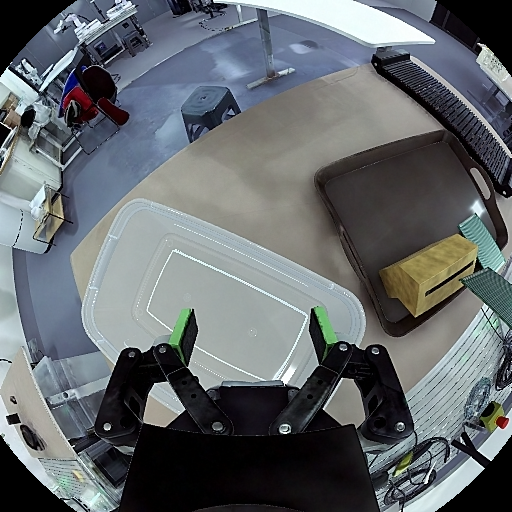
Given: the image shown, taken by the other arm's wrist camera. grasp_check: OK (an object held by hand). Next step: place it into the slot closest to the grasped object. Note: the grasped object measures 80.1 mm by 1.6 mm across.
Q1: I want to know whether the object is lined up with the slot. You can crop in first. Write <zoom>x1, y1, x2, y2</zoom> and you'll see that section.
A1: <zoom>382, 200, 512, 330</zoom>
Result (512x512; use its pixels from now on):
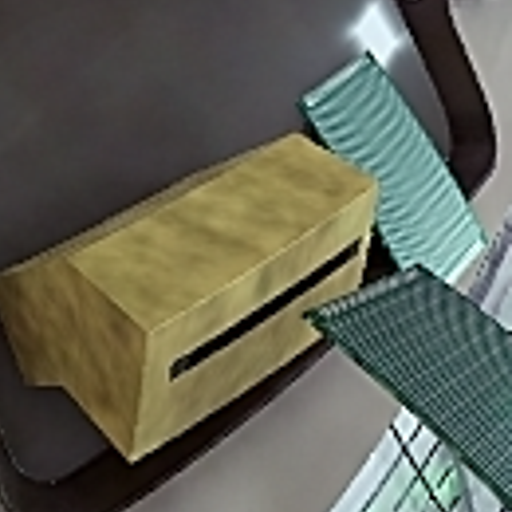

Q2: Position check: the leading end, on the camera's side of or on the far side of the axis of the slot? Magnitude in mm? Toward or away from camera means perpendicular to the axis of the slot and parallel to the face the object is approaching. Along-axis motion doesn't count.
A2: Unclear from this view: somewhere between 4 mm to the far side and 17 mm to the far side. I'd look again from closer, or from another side.

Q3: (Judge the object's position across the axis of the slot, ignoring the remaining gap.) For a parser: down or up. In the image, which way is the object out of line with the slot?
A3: up

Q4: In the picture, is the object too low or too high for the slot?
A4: It's too high in the picture.

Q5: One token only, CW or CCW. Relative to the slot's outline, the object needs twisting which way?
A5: CCW

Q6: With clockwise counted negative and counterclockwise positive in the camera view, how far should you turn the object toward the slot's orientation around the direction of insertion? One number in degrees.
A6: +15.2°

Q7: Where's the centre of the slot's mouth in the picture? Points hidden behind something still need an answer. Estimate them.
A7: (276, 305)

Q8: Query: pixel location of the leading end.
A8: (366, 287)

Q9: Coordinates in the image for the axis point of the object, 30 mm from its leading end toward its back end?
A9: (433, 340)

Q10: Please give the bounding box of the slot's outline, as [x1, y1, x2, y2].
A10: [186, 245, 350, 370]

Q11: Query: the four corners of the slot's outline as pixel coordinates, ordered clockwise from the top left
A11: (188, 354), (350, 245), (347, 261), (186, 370)

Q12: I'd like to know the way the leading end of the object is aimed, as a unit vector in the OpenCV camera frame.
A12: [-0.08, -0.45, 0.89]

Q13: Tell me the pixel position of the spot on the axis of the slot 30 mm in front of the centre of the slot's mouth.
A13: (337, 356)

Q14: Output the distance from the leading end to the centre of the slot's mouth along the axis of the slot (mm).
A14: 23 mm

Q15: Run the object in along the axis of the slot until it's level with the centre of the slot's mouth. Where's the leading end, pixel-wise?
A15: (318, 251)

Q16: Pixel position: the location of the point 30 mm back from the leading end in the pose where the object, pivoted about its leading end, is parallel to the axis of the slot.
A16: (433, 339)
